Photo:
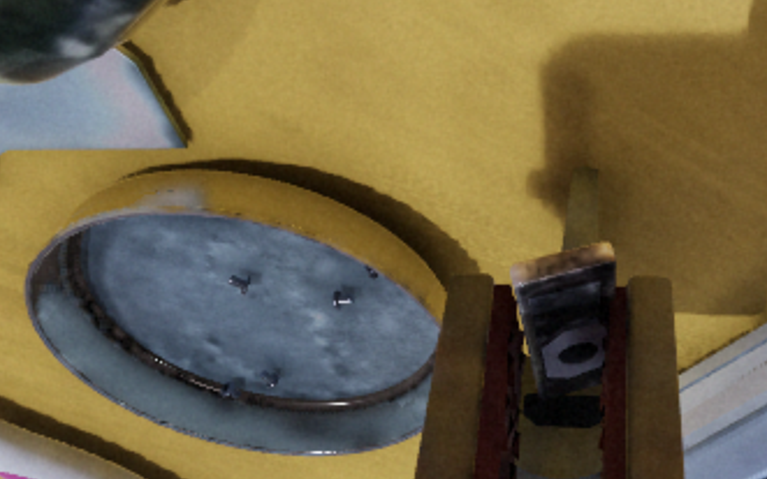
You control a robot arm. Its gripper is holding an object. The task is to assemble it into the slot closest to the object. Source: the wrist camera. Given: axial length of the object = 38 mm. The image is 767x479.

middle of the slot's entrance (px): (565, 410)
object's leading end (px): (574, 384)
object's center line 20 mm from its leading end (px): (570, 328)
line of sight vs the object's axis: 21°
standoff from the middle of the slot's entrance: 7.5 mm
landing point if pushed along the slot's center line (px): (575, 411)
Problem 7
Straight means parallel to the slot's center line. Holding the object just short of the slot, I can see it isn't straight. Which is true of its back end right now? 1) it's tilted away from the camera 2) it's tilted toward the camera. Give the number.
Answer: 2
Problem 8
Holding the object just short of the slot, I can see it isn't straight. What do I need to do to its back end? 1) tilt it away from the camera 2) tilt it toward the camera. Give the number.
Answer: 1
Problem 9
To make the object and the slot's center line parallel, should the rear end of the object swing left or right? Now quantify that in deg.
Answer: 1° right
